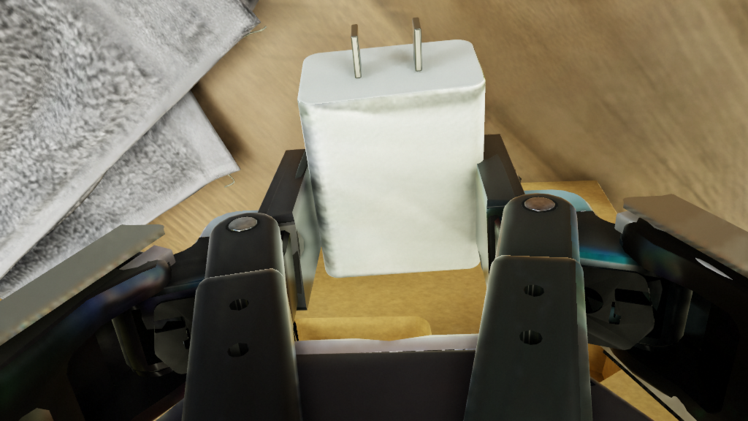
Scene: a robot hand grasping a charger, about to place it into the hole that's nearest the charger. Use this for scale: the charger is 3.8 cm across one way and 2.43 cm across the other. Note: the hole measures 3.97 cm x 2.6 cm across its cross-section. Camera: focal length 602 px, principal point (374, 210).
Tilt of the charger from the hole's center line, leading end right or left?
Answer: right
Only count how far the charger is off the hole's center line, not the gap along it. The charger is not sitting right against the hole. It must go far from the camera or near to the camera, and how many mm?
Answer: Near to the camera, by 13.3 mm.
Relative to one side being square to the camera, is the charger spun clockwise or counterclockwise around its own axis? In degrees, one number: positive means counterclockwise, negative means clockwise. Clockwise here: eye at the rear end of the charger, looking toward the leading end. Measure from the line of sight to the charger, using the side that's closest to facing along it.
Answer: -1
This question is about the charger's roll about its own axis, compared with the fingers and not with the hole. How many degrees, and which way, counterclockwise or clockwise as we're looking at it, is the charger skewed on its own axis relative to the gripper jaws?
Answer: 2 degrees counterclockwise
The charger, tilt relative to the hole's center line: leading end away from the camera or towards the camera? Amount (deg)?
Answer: 5 degrees away
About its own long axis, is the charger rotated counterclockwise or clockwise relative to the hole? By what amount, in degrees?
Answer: 1 degree clockwise
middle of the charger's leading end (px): (400, 243)
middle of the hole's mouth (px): (358, 351)
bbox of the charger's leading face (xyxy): [326, 211, 480, 281]
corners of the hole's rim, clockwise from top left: (287, 318), (430, 314), (440, 389), (276, 394)
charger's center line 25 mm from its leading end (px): (394, 162)
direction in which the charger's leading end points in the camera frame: [0.09, 0.78, 0.62]
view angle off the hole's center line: 43 degrees
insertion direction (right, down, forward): [0.03, 0.83, 0.56]
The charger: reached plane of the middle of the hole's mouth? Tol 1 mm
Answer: no
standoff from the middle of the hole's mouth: 24.7 mm
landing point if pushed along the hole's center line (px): (401, 314)
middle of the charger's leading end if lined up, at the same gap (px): (354, 279)
